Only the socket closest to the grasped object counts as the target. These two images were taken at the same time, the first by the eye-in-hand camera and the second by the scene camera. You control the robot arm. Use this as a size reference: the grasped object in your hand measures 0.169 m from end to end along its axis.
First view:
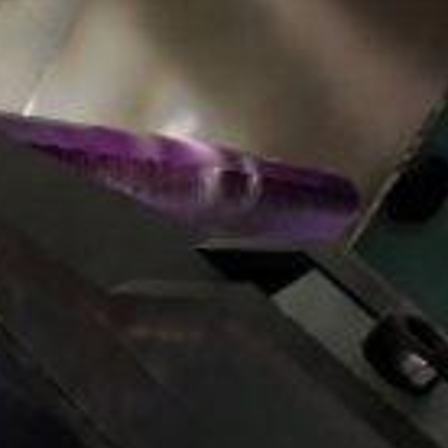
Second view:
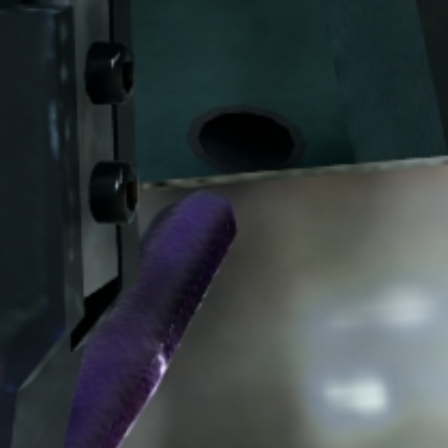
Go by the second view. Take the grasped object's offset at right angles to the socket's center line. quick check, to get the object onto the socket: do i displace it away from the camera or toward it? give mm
away from the camera, 3.3 mm

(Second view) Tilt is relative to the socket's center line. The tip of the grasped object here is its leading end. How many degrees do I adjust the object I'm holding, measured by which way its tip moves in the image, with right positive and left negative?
-5°
